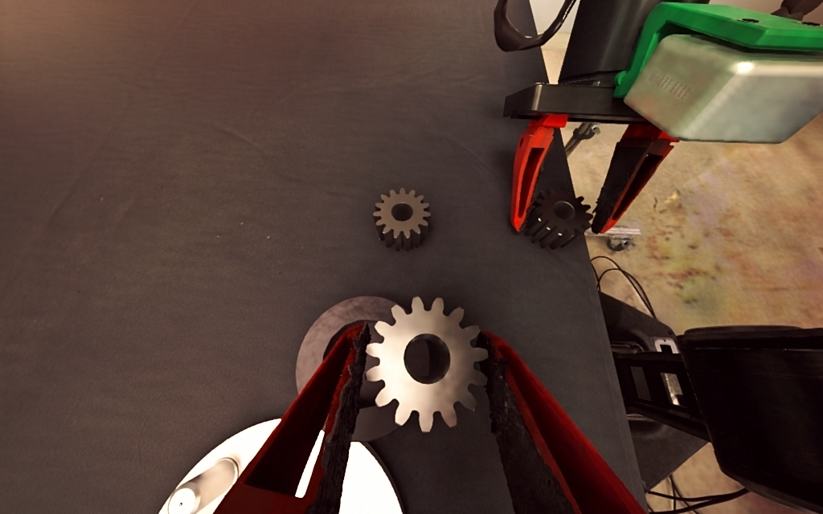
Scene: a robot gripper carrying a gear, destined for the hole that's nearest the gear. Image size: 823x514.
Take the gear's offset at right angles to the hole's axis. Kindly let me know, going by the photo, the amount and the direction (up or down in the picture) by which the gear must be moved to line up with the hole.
Down, 2.6 mm
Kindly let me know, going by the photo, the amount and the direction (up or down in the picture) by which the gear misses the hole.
Up, 2.6 mm
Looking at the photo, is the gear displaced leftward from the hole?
No
